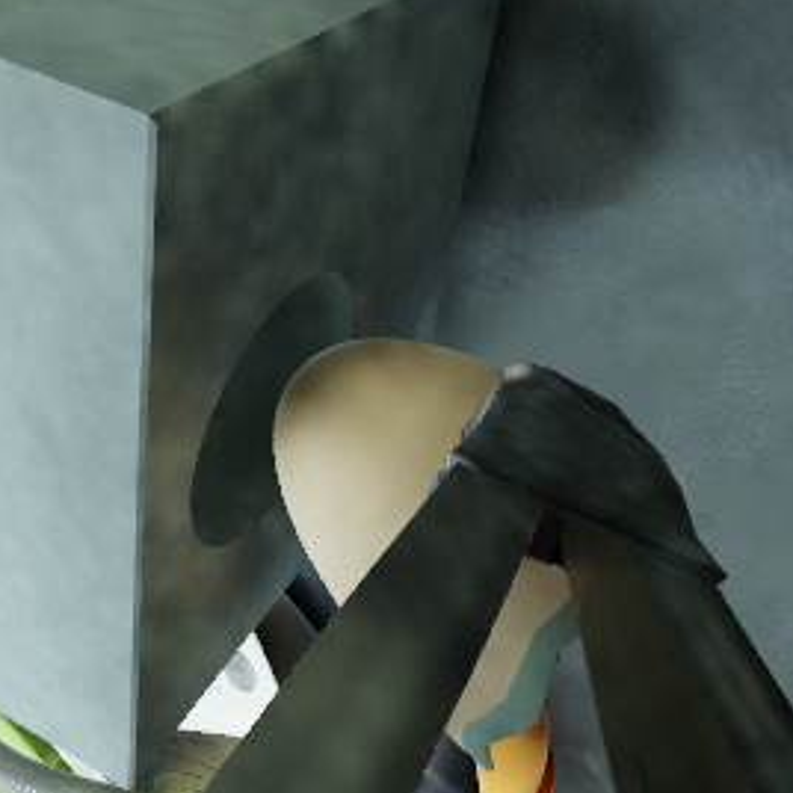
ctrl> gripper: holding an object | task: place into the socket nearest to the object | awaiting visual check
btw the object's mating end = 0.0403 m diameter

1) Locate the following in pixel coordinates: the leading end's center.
(299, 374)

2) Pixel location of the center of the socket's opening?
(280, 407)

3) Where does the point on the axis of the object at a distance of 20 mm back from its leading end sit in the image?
(406, 465)

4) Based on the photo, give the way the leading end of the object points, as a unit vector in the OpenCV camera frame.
[-0.77, -0.57, 0.28]

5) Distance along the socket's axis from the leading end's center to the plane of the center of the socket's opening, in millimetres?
2.3 mm

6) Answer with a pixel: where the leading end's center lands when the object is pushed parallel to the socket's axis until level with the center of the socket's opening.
(285, 368)

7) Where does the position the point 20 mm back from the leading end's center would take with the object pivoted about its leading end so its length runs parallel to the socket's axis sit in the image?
(424, 431)

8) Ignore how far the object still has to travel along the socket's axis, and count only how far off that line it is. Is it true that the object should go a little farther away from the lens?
Yes
